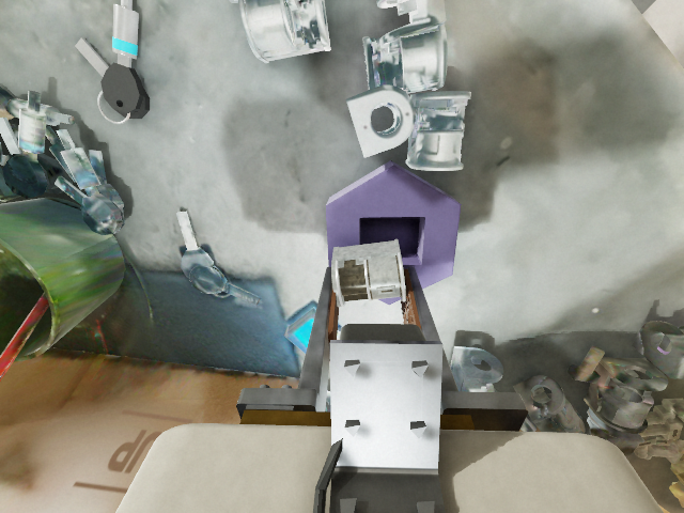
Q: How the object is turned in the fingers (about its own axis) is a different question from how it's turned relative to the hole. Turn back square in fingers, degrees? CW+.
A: +7.9°
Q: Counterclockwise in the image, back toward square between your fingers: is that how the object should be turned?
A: No
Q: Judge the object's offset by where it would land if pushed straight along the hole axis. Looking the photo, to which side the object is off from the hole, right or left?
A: Left
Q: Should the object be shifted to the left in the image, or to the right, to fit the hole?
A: It should be shifted to the right.
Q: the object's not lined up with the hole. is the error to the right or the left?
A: to the left
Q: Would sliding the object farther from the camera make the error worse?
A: Yes
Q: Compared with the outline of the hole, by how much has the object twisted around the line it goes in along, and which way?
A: Anticlockwise, 7.7°.
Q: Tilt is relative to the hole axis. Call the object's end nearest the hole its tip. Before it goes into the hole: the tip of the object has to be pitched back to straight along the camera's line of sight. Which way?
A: Away from the lens
